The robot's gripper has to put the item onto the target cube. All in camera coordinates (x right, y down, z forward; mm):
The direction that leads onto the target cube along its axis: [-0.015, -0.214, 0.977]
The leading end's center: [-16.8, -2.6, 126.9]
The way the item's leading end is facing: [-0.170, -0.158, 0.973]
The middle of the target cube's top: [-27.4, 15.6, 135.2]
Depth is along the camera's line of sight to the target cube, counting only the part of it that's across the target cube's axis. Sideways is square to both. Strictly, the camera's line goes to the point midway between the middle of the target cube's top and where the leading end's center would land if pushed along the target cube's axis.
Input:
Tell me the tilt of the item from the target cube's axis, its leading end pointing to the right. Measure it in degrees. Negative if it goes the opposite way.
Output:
-6
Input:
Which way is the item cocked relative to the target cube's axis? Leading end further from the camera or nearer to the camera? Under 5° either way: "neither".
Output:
Further
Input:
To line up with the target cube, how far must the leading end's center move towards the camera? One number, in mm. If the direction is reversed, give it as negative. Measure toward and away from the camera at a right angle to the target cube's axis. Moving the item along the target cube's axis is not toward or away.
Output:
-22.2
